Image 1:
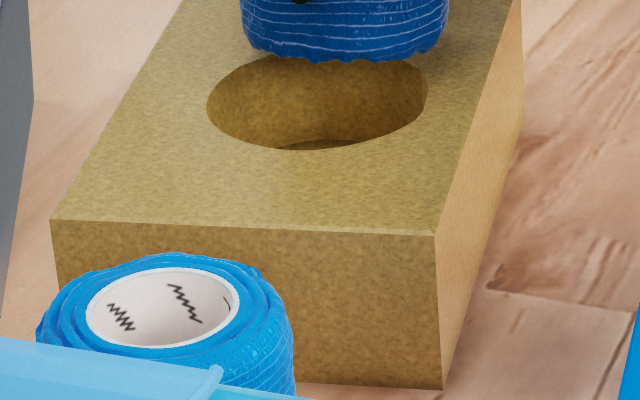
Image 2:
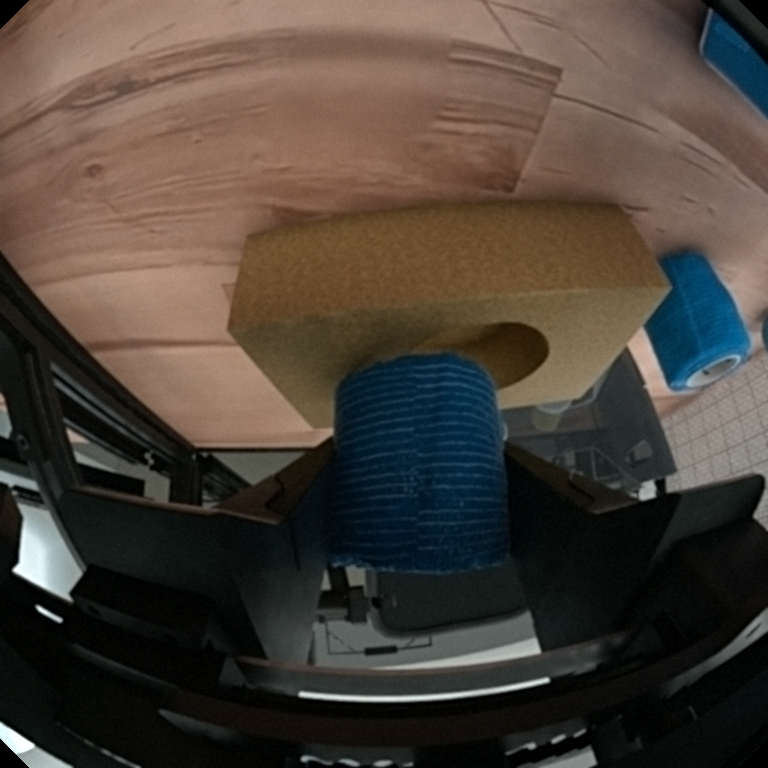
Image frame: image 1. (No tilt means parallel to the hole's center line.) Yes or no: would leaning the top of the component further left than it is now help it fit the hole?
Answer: yes
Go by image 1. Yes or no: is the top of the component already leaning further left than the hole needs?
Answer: no
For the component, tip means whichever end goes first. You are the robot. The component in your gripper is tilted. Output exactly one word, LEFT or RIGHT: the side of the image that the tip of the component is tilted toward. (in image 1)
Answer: LEFT
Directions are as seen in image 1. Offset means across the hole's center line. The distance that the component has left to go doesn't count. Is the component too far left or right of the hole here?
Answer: right
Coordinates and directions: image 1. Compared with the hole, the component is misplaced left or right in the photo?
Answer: Right
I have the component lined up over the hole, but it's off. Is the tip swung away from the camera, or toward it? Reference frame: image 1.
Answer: Toward the camera.
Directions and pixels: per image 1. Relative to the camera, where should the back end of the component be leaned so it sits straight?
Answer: Toward the camera
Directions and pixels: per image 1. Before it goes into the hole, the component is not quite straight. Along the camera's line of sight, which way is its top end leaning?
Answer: Away from the camera
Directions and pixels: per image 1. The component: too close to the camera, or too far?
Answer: Too far
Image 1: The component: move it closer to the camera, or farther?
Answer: Closer
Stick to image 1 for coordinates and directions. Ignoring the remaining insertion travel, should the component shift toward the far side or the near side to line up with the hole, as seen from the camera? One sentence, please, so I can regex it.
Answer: It should shift toward the near side.
